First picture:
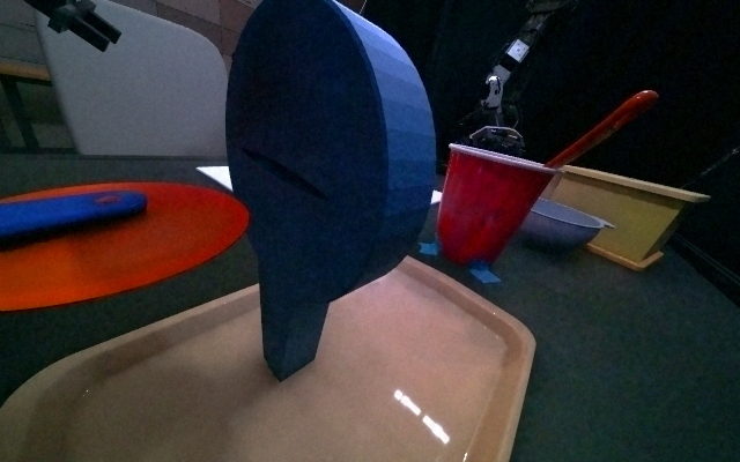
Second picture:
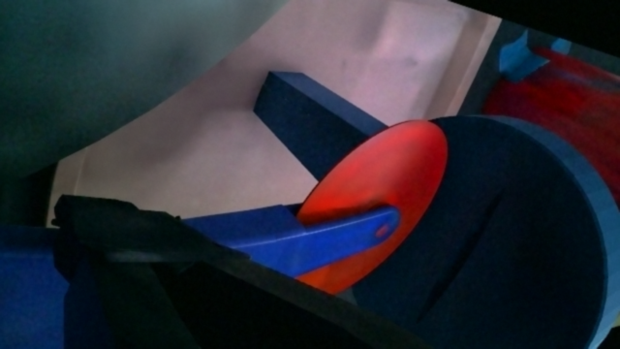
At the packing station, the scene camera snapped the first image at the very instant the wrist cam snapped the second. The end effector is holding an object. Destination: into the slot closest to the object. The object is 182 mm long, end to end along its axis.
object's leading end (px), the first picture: (241, 203)
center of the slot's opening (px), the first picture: (277, 169)
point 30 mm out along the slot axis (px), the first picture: (147, 171)
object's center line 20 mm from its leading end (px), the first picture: (166, 215)
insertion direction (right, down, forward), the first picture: [0.68, -0.19, 0.71]
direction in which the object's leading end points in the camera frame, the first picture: [0.70, -0.24, 0.68]
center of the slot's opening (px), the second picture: (458, 259)
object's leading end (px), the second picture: (427, 206)
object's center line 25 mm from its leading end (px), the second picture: (376, 212)
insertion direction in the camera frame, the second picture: [0.64, -0.08, 0.77]
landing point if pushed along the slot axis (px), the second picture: (438, 204)
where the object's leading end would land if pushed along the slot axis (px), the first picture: (261, 201)
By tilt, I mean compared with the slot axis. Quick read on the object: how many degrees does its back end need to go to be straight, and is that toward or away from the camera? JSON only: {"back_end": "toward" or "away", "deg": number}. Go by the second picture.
{"back_end": "toward", "deg": 2}
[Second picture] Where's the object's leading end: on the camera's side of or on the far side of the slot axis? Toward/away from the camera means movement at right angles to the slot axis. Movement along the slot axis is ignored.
far side
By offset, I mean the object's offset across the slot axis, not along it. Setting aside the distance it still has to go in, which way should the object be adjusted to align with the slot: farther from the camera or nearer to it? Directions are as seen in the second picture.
Nearer
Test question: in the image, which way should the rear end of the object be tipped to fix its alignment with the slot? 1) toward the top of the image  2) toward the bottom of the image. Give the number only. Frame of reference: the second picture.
2
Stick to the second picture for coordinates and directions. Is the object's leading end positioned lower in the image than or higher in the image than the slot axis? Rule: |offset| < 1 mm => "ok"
higher
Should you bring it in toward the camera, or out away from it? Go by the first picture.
In toward the camera
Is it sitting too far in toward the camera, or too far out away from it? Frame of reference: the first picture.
Too far out away from it
